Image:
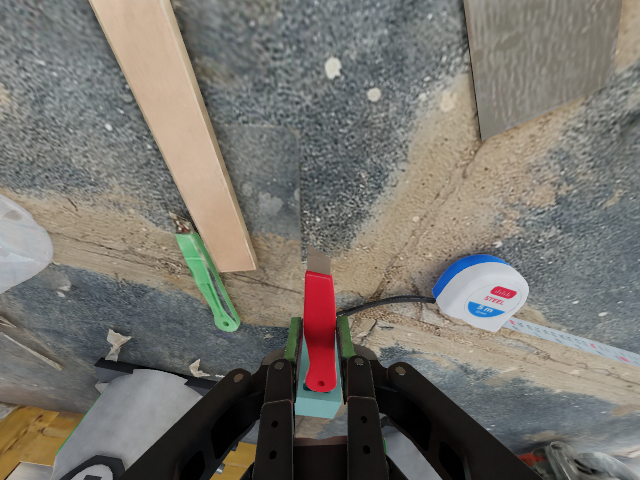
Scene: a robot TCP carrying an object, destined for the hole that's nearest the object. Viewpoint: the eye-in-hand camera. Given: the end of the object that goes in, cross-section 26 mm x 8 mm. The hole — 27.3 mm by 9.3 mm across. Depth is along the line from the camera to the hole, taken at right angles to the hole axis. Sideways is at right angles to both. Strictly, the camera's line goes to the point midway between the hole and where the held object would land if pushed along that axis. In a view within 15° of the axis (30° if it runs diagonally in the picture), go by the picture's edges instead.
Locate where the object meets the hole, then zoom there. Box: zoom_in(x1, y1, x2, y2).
zoom_in(240, 290, 400, 450)
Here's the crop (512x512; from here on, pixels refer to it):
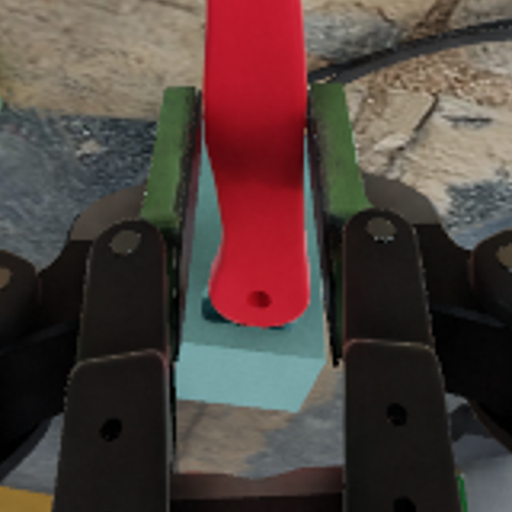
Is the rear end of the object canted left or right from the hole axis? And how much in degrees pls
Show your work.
Leading end at (260, 314)
50 mm back along its center line: (255, 191)
If it were straight, that would be at (303, 210)
The difference has a component of 51.2 px left
At about 4.5 px/mm, that's 51.2 / 4.5 = 11.4 mm
Its rear end leans asin(11.4 / 50) = 13° that way, so its leading end points right
Answer: left, 13 degrees
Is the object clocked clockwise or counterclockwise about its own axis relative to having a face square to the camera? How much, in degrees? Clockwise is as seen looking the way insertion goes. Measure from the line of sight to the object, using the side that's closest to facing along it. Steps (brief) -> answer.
Across its leading end, its midline runs from (237, 313) to (282, 315)
Square to the camera, that would run from (237, 315) to (282, 313)
So it's rolled about 5° clockwise
Answer: clockwise, 5 degrees
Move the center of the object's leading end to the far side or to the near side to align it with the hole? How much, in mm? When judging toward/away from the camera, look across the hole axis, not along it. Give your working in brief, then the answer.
Leading end at (260, 314), hole at (249, 307)
Gap along the axis ≈ 13.1 mm
Pushed straight in, it lands at (250, 336)
Its miss has a component of 24.4 px to the near side
Scale that way ≈ 3.85 px/mm
Offset = 24.4 / 3.85 = 6.3 mm
Answer: far side, 6.3 mm
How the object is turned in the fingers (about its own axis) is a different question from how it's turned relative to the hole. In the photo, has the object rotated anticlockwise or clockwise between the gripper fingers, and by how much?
It has rotated 5° clockwise between the fingers.
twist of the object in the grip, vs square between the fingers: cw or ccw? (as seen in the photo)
cw
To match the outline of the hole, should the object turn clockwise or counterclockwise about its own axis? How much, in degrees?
counterclockwise, 2 degrees
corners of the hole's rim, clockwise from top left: (203, 283), (295, 295), (296, 332), (200, 320)
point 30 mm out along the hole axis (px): (270, 252)
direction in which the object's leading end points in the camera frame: [0.02, 0.89, 0.46]
